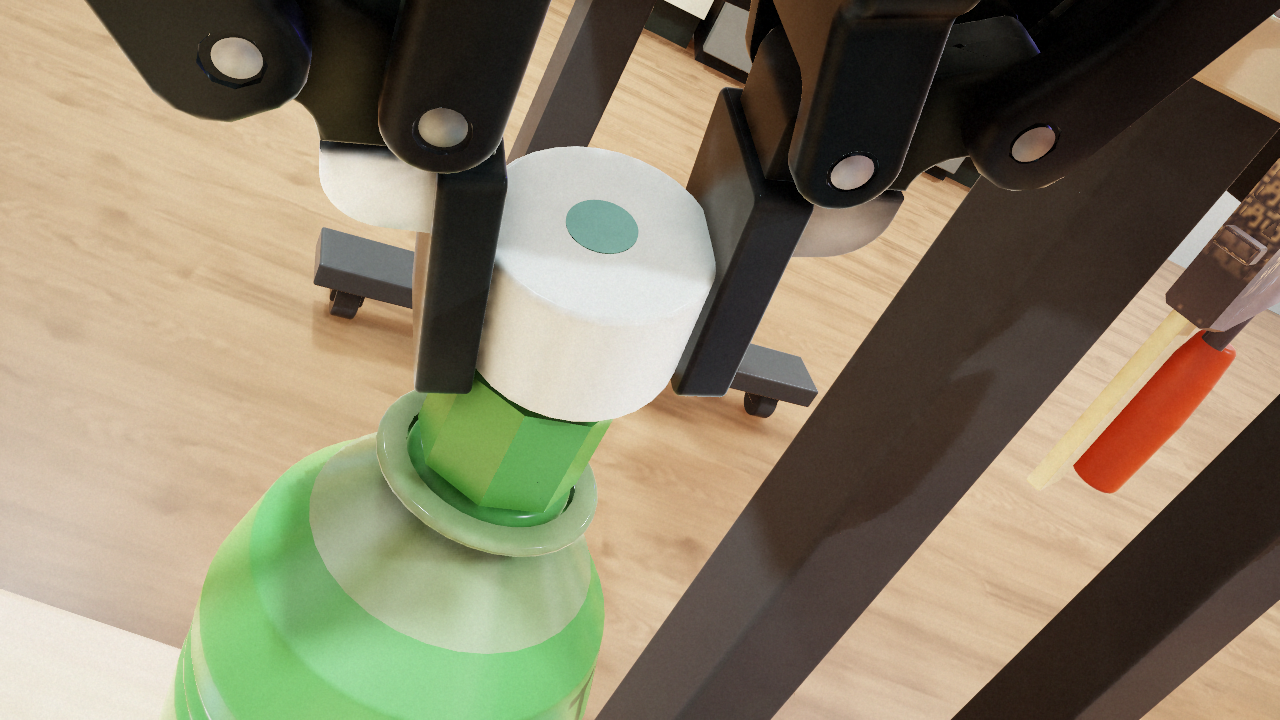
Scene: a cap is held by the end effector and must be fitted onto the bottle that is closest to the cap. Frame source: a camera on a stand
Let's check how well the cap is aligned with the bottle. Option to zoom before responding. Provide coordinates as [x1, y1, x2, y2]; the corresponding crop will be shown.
[390, 180, 710, 500]
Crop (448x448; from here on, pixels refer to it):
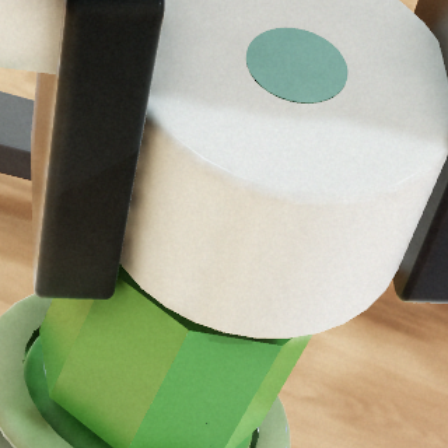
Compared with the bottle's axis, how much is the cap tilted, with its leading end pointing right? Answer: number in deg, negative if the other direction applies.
7
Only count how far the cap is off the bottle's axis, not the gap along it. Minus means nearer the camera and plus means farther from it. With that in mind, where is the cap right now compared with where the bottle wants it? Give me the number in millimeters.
+2.3 mm
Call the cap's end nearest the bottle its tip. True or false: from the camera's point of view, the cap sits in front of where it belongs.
False
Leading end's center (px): (253, 214)
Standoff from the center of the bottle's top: 5.0 mm
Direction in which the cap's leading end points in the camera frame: [-0.24, 0.61, 0.76]
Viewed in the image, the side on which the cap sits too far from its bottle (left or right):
Right
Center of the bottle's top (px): (212, 257)
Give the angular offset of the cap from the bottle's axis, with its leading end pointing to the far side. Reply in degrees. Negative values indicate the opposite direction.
18
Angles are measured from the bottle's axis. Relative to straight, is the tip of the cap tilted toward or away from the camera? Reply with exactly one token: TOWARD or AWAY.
AWAY
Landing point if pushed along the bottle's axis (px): (232, 253)
